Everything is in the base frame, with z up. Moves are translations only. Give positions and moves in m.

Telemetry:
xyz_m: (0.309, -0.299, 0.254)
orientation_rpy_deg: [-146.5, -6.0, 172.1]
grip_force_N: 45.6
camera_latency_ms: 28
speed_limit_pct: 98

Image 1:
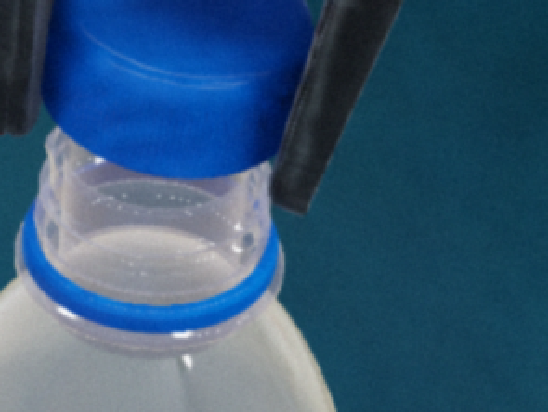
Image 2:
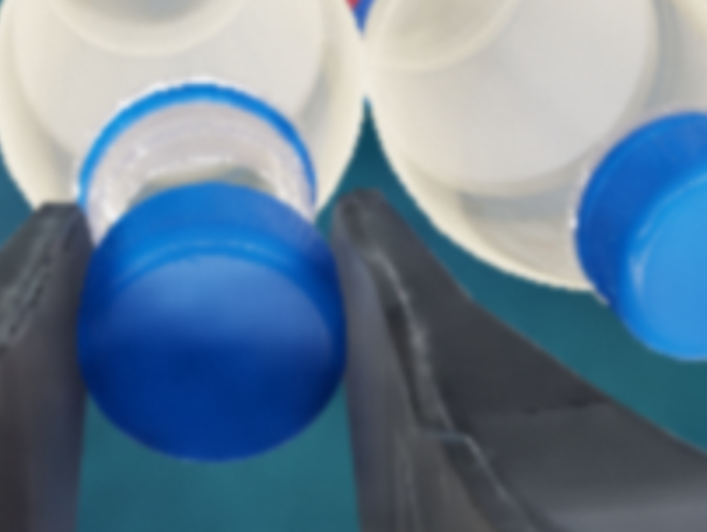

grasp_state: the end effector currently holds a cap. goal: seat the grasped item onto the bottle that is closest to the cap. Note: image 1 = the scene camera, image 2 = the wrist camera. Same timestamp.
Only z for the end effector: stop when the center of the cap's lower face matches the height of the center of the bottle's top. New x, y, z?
(0.309, -0.299, 0.250)
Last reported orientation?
[-146.5, -6.0, 172.1]
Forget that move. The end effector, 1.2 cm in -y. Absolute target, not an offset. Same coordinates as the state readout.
(0.309, -0.311, 0.254)
